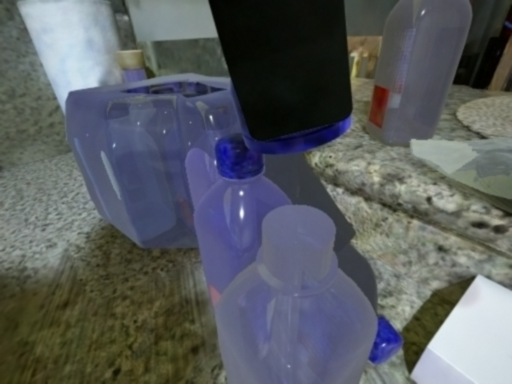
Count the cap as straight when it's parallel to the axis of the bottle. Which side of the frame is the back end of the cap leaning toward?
Left
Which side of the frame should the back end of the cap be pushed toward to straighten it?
Right
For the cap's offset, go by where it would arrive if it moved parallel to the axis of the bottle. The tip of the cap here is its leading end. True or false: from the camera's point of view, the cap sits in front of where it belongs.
False
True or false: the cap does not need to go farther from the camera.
True
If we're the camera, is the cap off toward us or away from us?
away from us
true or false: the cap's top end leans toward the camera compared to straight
true
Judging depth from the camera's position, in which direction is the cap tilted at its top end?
Toward the camera's position
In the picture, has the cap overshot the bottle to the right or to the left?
It has overshot to the left.
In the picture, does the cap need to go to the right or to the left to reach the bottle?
It needs to go to the right.
